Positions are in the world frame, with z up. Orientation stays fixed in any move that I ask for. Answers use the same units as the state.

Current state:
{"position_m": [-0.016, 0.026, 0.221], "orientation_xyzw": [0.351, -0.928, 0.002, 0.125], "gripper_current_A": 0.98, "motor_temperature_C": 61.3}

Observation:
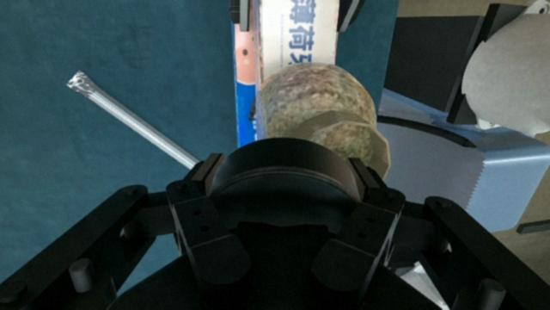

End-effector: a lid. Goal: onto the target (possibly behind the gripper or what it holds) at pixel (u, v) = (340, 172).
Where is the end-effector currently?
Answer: [-0.016, 0.026, 0.221]
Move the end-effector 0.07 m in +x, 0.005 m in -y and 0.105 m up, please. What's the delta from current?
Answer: [0.070, -0.005, 0.105]
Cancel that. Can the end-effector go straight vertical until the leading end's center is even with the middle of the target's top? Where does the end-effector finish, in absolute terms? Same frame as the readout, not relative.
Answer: [-0.016, 0.026, 0.207]
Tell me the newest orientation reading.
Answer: [0.351, -0.928, 0.002, 0.125]
